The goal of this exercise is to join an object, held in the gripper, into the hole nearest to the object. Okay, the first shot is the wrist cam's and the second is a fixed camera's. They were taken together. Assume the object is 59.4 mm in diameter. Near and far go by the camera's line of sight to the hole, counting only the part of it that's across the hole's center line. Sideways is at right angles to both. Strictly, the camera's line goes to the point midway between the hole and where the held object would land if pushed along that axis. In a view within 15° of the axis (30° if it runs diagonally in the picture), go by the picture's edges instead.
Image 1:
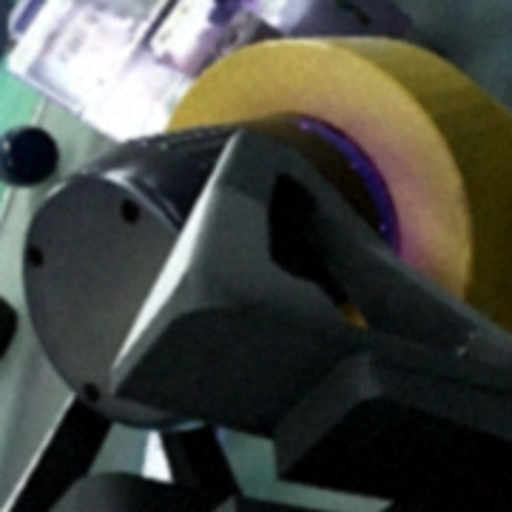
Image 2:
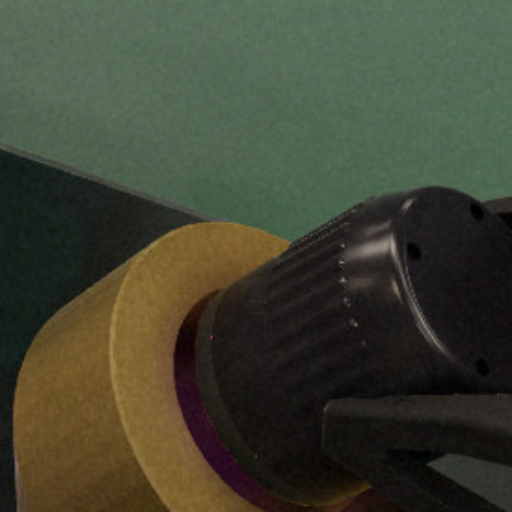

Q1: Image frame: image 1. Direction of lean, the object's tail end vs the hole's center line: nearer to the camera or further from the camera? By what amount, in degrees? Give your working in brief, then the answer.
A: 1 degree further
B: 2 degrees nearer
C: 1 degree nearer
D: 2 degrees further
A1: If it were straight, the object would be seen about 36° from end-on
It's seen about 34° from end-on
Its tail end leans 36 - 34 = 2° nearer to the camera, so its leading end points further from the camera
Answer: B

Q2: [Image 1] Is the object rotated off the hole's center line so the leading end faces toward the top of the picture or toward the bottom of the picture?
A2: Up

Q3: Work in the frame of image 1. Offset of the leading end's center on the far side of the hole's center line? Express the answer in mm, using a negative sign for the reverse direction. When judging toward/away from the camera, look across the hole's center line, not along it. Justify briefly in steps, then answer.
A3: Image 1: leading end at (289, 230), hole at (291, 232)
Image 2: leading end at (283, 393), hole at (275, 400)
Let g be the gap along the axis, d the offset away from image 1's camera, and s the offset downward in image 1
s ≈ -0.6 mm
In image 1 it looks 0.3 mm out along the axis: 0.59 g + 0.81 d = 0.3
In image 2 it looks 2.4 mm out along the axis: 0.73 g - 0.68 d - 0.01 s = 2.4
Solving: g = 2.2 mm, d = -1.2 mm
Answer: -1.2
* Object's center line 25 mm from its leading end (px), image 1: (230, 256)
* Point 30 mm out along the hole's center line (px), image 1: (214, 259)
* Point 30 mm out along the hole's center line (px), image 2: (358, 349)
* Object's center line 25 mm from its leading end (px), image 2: (356, 353)
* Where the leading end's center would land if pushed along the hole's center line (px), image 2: (277, 396)
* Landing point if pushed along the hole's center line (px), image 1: (294, 229)

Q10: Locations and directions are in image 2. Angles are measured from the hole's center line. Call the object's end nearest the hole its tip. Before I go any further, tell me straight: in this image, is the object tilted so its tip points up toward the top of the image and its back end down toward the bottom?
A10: Yes

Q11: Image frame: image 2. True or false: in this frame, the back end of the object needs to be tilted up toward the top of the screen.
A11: True
